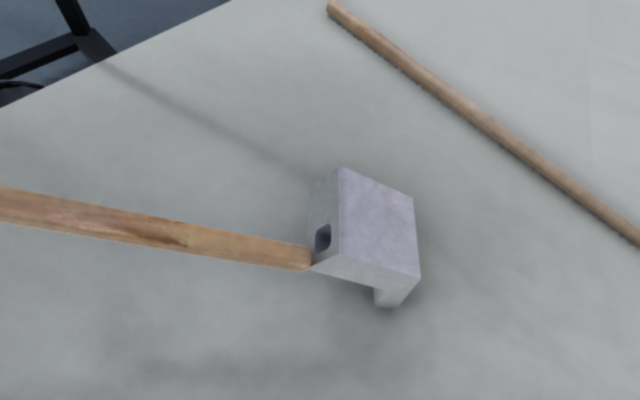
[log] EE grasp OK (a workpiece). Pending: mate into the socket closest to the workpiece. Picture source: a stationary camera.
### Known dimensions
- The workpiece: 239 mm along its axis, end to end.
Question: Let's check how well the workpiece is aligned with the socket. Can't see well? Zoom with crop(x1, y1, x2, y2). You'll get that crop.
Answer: crop(230, 160, 370, 300)
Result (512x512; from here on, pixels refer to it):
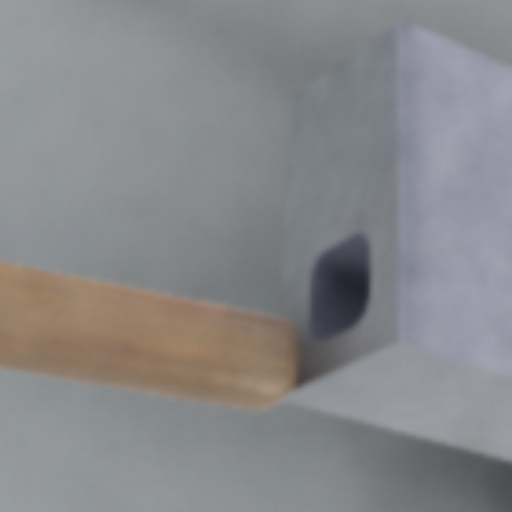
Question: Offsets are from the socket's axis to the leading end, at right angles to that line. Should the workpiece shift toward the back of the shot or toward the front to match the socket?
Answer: Toward the front
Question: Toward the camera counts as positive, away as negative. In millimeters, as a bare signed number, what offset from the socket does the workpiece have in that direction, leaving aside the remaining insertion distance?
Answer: -3
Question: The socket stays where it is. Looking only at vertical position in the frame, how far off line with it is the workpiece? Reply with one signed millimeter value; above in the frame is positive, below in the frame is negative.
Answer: -8 mm
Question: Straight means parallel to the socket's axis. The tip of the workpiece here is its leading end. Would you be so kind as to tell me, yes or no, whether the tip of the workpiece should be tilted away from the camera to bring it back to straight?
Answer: Yes
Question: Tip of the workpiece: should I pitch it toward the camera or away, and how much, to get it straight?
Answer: Away, 8°
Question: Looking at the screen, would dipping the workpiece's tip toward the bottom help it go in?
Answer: Yes
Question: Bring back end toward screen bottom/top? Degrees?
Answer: Toward screen top, 5°
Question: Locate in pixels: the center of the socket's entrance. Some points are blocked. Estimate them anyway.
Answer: (339, 287)
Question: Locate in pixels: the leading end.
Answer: (286, 367)
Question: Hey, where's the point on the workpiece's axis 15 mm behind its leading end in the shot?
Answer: (122, 337)
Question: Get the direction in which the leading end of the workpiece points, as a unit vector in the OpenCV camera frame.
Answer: [0.89, 0.22, 0.39]
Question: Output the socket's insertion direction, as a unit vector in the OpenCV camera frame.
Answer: [0.80, 0.31, 0.51]
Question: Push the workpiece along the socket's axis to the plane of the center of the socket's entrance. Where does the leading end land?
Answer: (296, 369)
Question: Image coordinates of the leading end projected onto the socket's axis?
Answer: (329, 284)
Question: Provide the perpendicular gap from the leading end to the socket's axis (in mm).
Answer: 8 mm
